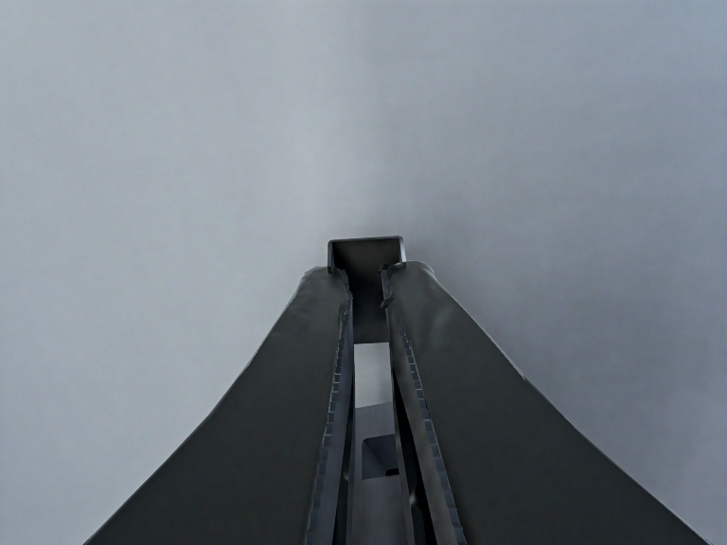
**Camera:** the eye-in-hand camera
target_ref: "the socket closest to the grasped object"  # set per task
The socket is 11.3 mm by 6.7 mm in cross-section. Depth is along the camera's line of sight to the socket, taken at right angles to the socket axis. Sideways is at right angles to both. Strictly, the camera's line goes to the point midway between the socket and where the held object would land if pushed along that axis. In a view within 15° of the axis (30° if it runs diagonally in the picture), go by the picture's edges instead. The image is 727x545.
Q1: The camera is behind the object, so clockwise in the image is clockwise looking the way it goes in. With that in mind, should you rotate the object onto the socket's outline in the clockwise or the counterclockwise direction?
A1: Rotate it in the clockwise direction.
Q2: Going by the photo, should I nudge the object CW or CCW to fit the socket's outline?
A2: Nudge it 2° CW.
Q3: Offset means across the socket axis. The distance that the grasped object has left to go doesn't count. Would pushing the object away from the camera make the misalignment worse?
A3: Yes
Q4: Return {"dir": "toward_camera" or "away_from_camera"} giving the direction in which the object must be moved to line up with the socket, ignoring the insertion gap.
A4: {"dir": "toward_camera"}
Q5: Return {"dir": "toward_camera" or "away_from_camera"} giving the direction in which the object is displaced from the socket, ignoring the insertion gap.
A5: {"dir": "away_from_camera"}
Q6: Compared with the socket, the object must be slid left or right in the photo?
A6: Left
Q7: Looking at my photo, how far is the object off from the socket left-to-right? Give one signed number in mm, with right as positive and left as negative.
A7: +5.1 mm
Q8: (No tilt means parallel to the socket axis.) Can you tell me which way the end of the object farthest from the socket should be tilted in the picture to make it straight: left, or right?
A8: Left
